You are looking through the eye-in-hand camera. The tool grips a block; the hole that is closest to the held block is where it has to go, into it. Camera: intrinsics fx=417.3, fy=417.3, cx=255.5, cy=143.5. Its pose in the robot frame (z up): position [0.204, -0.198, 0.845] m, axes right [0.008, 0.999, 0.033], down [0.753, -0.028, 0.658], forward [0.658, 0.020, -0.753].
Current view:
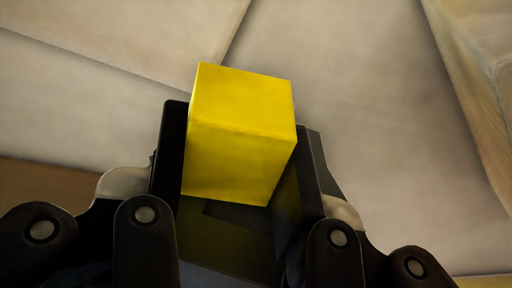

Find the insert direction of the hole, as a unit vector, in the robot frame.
[0.96, -0.29, 0.00]

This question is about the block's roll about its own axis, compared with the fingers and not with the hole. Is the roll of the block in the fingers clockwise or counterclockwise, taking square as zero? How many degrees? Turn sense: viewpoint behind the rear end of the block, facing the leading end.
clockwise, 3°

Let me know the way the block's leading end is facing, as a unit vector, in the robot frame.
[0.96, -0.28, -0.02]

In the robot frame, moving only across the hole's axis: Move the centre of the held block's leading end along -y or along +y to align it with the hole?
+y

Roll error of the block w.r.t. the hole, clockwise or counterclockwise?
counterclockwise

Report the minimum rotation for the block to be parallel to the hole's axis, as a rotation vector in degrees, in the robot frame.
[0, -1, -1]

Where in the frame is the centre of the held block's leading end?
[223, 167]

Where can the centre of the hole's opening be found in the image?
[259, 193]

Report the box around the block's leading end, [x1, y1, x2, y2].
[173, 128, 267, 209]

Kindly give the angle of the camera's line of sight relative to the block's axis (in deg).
45°

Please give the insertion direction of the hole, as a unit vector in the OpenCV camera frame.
[-0.29, 0.73, 0.62]

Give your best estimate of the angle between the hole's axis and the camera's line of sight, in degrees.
45°

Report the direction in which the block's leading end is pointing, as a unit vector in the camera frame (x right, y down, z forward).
[-0.27, 0.71, 0.65]

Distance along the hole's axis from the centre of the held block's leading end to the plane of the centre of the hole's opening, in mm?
8 mm

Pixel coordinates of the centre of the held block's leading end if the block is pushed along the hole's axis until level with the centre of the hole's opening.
[217, 182]
